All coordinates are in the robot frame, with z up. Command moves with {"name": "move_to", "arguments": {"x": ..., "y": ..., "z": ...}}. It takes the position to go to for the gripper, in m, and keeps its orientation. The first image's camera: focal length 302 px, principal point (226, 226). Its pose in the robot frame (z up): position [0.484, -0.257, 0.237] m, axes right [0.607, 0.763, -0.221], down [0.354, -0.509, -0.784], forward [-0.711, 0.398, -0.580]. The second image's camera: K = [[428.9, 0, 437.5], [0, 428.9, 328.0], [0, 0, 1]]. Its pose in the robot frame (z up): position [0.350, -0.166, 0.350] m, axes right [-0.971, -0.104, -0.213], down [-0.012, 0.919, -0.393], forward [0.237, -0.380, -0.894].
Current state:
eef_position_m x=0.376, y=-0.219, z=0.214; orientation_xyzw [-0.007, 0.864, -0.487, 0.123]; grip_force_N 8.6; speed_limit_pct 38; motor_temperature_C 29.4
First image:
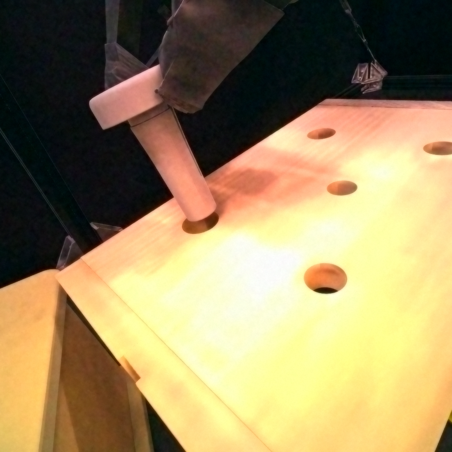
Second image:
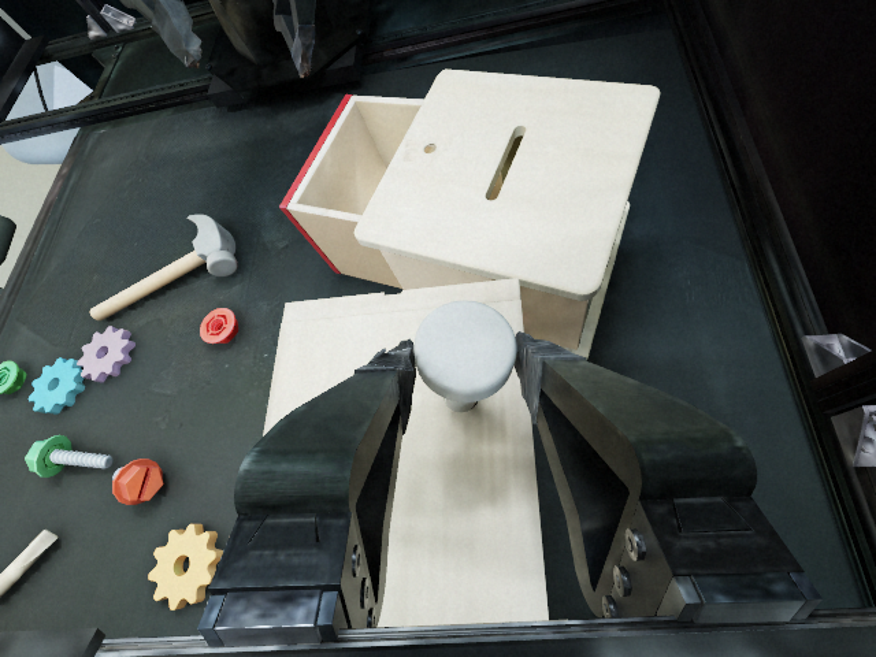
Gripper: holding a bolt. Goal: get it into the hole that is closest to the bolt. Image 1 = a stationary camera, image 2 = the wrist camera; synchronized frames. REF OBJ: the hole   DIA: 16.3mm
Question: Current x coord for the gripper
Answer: 0.376 m
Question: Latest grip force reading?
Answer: 8.6 N
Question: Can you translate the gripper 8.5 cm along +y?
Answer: {"name": "move_to", "arguments": {"x": 0.376, "y": -0.134, "z": 0.214}}
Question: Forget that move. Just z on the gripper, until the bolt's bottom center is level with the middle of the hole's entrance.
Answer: {"name": "move_to", "arguments": {"x": 0.376, "y": -0.219, "z": 0.211}}
